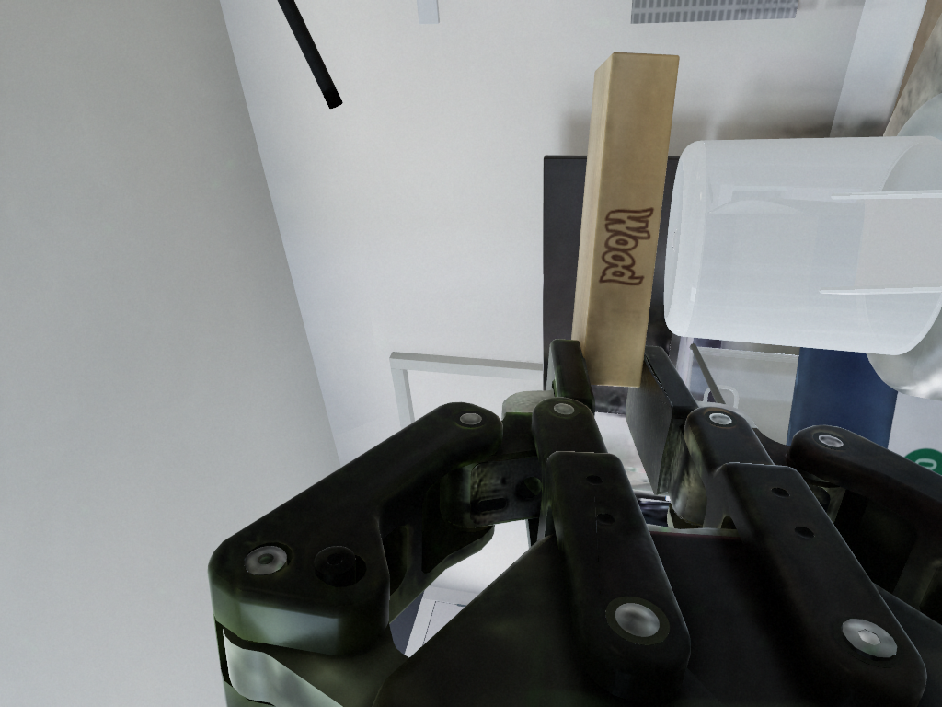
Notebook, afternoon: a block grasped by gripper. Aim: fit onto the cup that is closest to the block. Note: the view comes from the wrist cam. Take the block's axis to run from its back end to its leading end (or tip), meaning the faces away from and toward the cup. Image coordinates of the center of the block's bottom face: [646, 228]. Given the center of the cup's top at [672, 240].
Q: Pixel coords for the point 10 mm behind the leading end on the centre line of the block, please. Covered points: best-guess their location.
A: [605, 226]
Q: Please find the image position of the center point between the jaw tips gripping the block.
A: [601, 377]
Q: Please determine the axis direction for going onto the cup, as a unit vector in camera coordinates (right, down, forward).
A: [0.97, 0.08, -0.21]
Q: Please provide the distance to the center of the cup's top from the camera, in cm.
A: 15.9 cm
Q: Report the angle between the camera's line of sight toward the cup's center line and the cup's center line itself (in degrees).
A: 86
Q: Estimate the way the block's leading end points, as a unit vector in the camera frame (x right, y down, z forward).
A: [1.00, 0.05, -0.02]
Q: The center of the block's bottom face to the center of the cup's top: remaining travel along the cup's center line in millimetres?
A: 5.8 mm
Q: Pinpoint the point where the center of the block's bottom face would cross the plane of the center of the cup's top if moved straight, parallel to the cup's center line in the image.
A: [671, 229]
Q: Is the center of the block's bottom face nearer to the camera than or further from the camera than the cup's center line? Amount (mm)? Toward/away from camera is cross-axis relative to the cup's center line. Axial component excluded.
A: Can't tell exactly from this view: somewhere between 4.0 mm further and 17.0 mm further. I'd look again from closer, or from another side.
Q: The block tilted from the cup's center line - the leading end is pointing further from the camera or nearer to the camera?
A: Further
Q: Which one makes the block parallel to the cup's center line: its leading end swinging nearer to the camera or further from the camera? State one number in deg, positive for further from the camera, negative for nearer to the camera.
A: -11
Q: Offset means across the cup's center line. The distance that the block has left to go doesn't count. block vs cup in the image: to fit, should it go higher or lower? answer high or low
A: low
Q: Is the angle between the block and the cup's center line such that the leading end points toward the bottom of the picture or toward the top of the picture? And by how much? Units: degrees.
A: 1° down
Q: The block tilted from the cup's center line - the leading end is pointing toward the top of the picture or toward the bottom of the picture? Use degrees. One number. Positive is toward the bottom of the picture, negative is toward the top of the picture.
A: 1
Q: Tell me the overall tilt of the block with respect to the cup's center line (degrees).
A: 11
